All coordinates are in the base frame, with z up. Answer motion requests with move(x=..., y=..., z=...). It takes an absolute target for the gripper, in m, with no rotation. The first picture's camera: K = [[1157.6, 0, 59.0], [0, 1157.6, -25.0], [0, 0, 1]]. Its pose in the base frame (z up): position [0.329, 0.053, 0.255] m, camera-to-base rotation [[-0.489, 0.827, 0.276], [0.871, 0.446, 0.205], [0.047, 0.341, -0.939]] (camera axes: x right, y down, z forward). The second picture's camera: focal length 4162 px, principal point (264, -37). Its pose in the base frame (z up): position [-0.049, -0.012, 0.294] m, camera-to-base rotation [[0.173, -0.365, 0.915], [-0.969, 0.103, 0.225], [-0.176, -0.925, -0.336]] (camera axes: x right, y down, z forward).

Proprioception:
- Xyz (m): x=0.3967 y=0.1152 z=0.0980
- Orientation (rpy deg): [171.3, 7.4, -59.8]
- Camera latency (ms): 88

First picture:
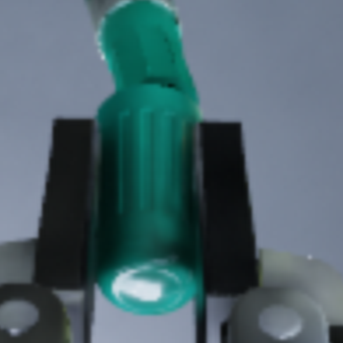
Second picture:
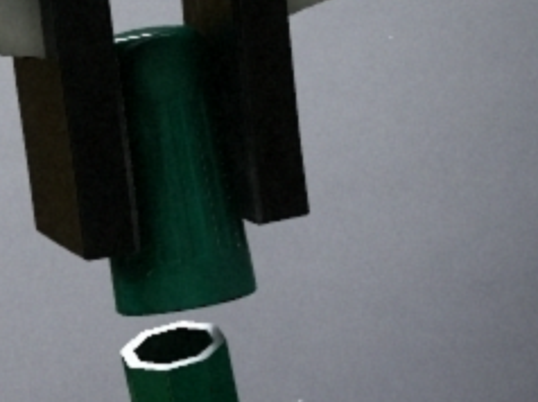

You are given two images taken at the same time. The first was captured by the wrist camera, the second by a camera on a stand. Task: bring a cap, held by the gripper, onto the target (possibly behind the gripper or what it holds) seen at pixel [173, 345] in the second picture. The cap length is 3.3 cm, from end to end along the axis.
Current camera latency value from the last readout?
88 ms
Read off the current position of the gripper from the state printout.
x=0.3967 y=0.1152 z=0.0980
